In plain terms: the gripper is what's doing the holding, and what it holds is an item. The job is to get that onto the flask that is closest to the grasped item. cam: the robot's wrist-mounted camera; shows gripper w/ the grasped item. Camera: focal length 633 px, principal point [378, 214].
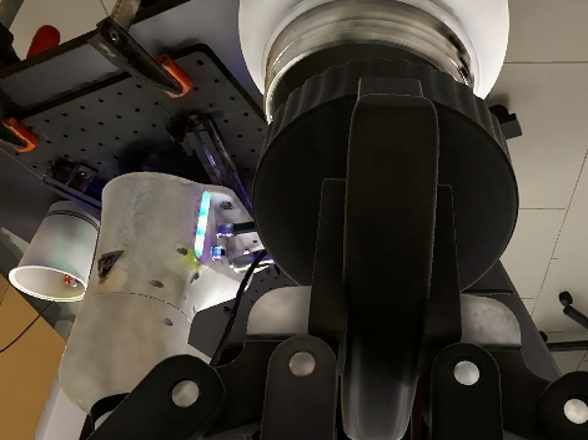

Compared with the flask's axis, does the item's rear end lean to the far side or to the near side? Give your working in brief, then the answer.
If it were straight, the item would be seen about 51° from end-on
It's seen about 31° from end-on
Its rear end leans 51 - 31 = 20° to the near side, so its leading end points to the far side
So: Near side

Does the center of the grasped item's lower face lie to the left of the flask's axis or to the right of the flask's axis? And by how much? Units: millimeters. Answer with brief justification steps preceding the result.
Leading end at [384, 171], flask at [367, 120]
Gap along the axis ≈ 19.9 mm
Pushed straight on, it lands at [387, 120]
Its miss has a component of 20.1 px right
Scale that way ≈ 3.31 px/mm
Offset = 20.1 / 3.31 = 6.1 mm
So: Right, 6.1 mm

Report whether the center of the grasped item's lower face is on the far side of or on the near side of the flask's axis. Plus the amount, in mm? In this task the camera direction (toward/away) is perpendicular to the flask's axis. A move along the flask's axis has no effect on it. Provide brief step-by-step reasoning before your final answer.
Leading end at [384, 171], flask at [367, 120]
Gap along the axis ≈ 19.9 mm
Pushed straight on, it lands at [387, 120]
Its miss has a component of 0.9 px to the near side
Scale that way ≈ 2.32 px/mm
Offset = 0.9 / 2.32 = 0.4 mm
So: Near side, 0.4 mm
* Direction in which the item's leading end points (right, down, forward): [0.03, -0.57, 0.82]
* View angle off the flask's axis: 46°
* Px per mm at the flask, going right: 3.3
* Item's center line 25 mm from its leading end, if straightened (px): [381, 246]
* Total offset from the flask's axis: 6.1 mm
